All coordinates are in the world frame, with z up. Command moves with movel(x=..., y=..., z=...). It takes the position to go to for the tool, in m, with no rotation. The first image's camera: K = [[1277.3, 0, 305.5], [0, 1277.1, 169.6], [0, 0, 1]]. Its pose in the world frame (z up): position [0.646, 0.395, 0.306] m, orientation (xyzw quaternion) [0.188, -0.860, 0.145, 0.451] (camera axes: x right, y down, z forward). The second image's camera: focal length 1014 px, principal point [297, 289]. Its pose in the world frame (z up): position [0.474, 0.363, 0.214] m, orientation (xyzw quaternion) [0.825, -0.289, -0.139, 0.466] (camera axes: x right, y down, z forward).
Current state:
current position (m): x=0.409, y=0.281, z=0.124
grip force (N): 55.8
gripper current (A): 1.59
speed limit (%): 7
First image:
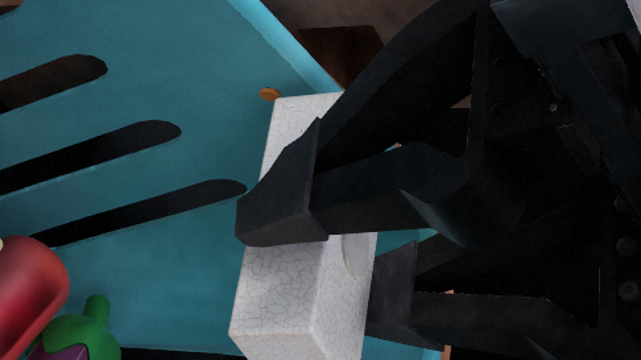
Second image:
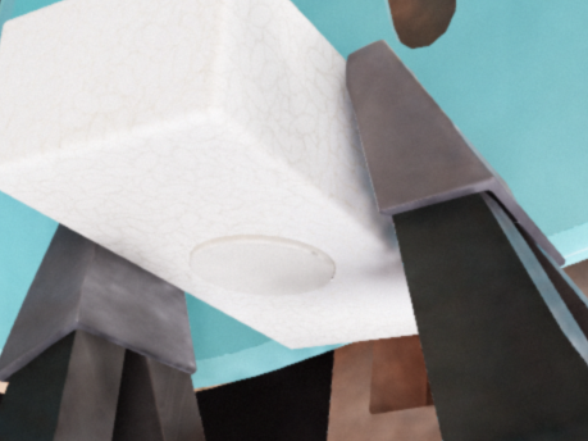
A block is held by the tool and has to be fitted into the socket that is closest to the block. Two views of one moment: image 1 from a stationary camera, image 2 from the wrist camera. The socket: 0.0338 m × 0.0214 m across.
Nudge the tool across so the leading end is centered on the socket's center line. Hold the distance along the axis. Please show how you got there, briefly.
Now at x=0.409, y=0.281, z=0.124
Move by x=0.001, y=0.000, z=0.004
x: 0.409 + 0.001 = 0.410
y: 0.281 + 0.000 = 0.281
z: 0.124 + 0.004 = 0.128
Answer: movel(x=0.410, y=0.281, z=0.128)
